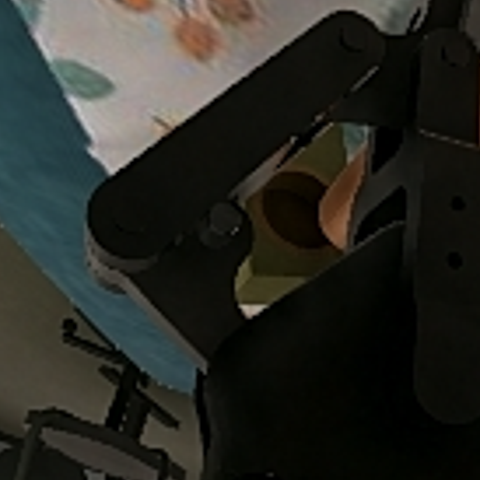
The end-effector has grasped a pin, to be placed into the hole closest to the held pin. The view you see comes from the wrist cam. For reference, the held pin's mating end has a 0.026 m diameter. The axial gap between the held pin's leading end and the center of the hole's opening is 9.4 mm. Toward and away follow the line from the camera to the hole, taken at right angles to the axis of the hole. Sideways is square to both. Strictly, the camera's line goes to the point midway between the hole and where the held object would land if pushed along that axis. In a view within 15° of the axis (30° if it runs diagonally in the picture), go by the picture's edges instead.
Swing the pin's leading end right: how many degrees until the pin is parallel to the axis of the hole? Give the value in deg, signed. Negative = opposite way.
-3.7
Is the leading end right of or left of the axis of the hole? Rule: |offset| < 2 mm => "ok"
right
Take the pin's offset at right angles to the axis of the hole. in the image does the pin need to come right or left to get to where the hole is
left
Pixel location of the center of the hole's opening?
(302, 208)
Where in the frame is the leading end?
(353, 222)
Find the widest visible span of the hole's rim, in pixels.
89
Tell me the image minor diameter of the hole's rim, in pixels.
68
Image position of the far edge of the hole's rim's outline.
(326, 185)
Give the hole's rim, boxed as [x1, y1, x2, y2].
[261, 170, 342, 249]
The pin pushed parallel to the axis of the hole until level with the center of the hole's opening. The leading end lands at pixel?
(340, 234)
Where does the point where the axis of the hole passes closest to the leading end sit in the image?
(314, 196)
